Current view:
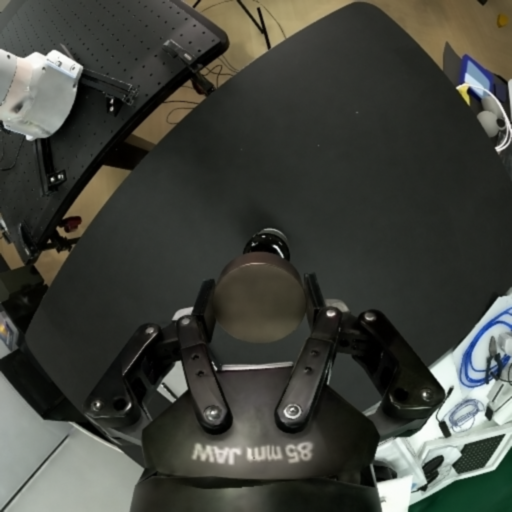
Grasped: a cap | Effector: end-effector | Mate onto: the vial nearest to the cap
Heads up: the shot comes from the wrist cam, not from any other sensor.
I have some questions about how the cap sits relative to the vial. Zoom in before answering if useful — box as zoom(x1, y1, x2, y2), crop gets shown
zoom(160, 160, 350, 350)
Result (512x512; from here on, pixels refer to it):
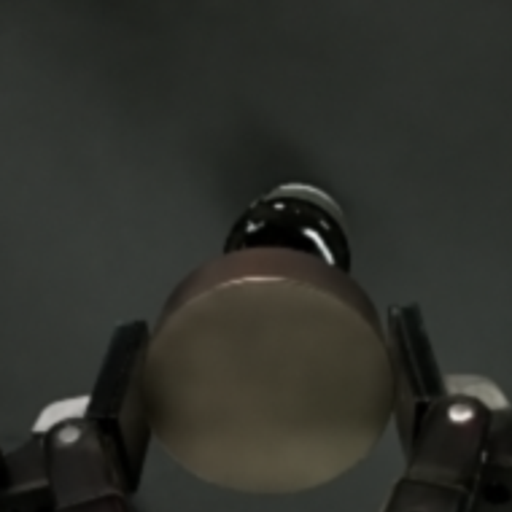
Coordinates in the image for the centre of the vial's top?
(281, 273)
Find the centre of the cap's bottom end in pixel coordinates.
(268, 355)
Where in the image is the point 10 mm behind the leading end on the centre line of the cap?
(267, 377)
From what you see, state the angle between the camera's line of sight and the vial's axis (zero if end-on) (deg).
13°
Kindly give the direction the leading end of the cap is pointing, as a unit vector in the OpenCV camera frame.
[0.03, -0.37, 0.93]
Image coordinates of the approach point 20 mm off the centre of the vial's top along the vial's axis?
(278, 282)
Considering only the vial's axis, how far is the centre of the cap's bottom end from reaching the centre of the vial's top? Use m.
Can't tell exactly from nearly end-on: about 0.132 to 0.166 m. A side view would settle it.
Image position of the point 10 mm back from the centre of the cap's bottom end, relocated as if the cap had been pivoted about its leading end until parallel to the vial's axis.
(264, 370)
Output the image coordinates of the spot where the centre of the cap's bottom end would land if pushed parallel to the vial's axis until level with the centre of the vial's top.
(302, 243)
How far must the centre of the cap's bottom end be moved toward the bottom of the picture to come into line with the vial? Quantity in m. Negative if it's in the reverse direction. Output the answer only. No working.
0.014
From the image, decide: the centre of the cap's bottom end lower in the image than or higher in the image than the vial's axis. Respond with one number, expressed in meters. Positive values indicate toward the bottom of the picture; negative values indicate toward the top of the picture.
-0.014
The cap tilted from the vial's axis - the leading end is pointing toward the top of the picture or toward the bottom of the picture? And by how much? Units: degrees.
up, 11°
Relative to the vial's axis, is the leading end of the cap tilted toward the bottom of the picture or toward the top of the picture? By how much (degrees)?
up, 11°
